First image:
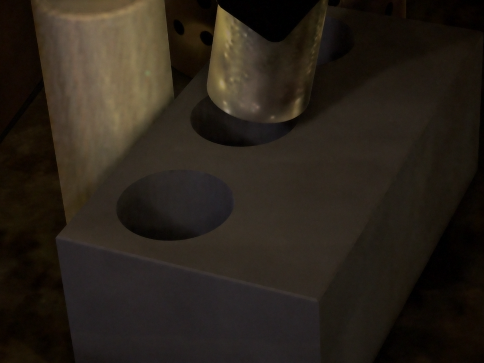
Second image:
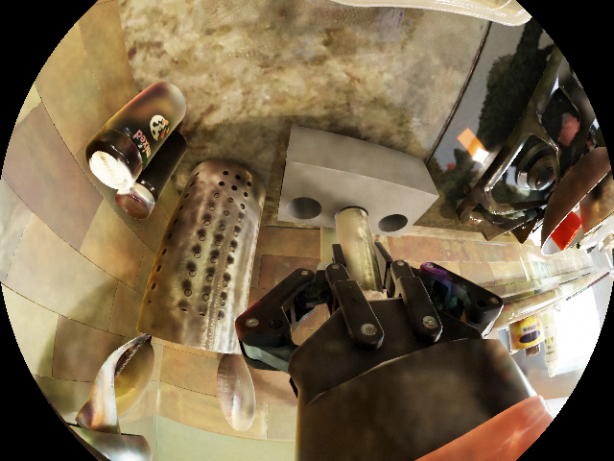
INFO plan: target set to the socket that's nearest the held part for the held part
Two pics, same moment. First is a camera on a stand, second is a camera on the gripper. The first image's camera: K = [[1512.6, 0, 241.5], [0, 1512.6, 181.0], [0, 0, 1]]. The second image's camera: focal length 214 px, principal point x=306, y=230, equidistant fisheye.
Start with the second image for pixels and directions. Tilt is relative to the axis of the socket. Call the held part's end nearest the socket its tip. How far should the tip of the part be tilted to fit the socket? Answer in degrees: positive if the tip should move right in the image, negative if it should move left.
+3°
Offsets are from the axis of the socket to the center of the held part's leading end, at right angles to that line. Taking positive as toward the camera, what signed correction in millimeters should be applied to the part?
-4.1 mm
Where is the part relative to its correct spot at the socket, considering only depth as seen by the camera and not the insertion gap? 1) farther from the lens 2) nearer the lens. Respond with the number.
2
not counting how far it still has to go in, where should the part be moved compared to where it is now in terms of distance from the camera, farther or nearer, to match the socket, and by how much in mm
farther, 4.1 mm
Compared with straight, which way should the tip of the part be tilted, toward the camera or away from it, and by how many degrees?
Toward the camera, 10°
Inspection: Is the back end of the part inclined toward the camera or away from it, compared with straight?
The back end is inclined 10° toward the camera.
